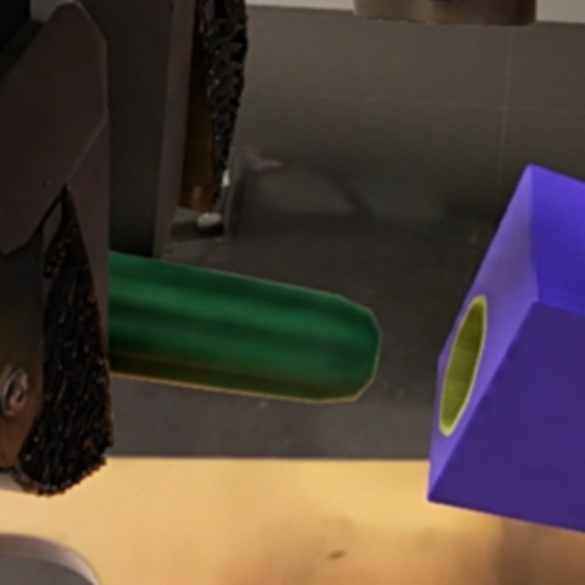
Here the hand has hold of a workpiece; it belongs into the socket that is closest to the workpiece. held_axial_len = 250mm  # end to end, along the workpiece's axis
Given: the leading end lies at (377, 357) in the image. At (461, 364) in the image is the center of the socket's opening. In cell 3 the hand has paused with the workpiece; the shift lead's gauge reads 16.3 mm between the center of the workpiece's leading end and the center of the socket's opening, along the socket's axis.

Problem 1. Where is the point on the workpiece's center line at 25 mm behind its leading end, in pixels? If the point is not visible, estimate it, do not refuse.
(253, 336)
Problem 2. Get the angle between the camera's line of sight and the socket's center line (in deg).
78
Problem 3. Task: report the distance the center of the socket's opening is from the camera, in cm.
15.1 cm
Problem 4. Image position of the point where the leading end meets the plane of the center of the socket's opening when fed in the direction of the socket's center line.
(452, 375)
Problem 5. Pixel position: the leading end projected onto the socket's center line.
(384, 344)
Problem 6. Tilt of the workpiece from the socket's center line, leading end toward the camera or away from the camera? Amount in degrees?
6 degrees toward
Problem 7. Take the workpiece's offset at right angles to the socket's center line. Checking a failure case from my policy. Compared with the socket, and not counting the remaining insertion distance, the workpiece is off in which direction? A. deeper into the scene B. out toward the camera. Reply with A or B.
A
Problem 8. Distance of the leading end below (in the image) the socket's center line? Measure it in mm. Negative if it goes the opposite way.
2.8
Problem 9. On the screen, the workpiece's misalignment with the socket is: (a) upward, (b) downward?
(b) downward
